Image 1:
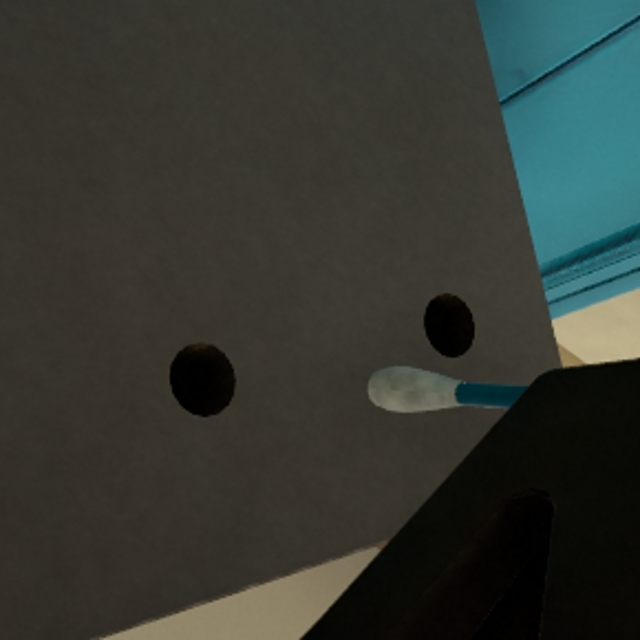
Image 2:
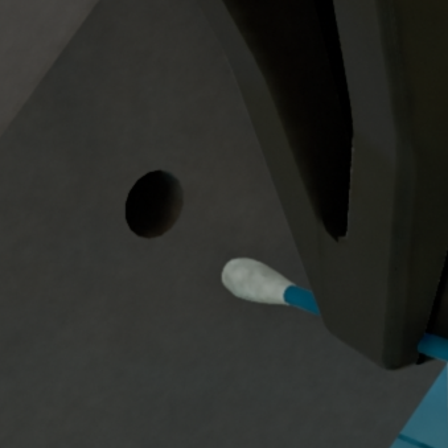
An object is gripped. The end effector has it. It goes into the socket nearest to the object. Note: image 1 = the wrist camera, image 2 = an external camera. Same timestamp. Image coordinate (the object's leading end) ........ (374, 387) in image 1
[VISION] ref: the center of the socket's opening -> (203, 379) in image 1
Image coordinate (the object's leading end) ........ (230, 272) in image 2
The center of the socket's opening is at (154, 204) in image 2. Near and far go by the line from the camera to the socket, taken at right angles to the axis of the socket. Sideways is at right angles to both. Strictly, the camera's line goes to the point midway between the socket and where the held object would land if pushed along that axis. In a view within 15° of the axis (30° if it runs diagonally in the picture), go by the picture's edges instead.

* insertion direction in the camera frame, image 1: [-0.56, 0.14, 0.81]
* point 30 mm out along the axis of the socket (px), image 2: (296, 270)
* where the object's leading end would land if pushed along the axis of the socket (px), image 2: (106, 213)
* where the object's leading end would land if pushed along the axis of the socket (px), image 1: (247, 415)
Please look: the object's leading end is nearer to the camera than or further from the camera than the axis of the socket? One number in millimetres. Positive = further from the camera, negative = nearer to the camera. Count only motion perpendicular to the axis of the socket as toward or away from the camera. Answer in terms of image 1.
5
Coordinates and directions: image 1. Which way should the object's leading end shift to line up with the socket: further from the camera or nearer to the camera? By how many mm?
5 mm nearer
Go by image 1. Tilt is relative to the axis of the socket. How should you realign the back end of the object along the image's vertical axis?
Tilt it up
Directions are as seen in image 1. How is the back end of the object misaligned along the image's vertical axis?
Tilted down
